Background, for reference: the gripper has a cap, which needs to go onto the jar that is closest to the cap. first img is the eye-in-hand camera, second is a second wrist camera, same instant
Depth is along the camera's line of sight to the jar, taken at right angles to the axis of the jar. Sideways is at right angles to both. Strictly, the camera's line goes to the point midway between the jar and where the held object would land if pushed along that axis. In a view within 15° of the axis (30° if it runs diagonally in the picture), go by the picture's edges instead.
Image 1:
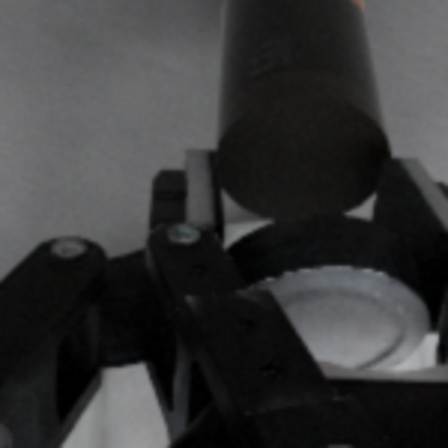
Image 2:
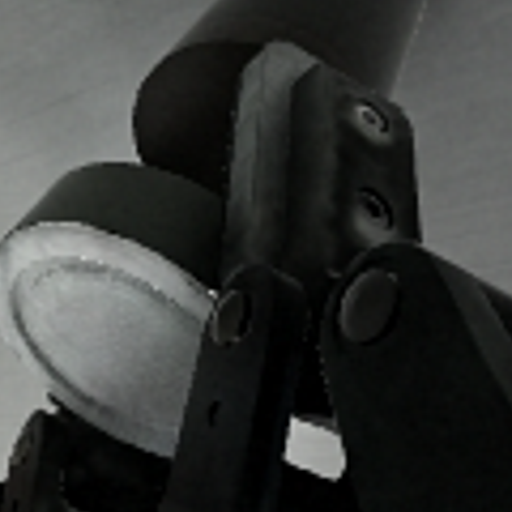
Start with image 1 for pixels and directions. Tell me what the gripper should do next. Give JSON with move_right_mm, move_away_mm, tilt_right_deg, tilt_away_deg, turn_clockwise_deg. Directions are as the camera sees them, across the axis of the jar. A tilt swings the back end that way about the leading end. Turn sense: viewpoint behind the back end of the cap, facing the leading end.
{"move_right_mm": -0.5, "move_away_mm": 0.4, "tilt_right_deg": -4, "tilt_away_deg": -1, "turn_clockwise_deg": 0}
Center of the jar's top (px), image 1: (301, 164)
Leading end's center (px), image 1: (310, 281)
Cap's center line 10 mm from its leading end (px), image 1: (317, 324)
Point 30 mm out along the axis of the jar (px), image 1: (307, 268)
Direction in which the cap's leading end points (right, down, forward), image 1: [-0.02, -0.73, 0.68]
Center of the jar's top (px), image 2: (241, 151)
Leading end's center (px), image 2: (164, 284)
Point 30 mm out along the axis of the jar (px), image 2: (172, 264)
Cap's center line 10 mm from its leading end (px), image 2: (130, 338)
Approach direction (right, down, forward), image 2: [0.40, -0.55, 0.73]
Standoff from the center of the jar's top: 33 mm
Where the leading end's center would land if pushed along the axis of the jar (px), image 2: (242, 154)
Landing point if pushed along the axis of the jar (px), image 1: (303, 163)

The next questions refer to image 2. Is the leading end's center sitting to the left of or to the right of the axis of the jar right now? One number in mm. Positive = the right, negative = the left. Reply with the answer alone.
0
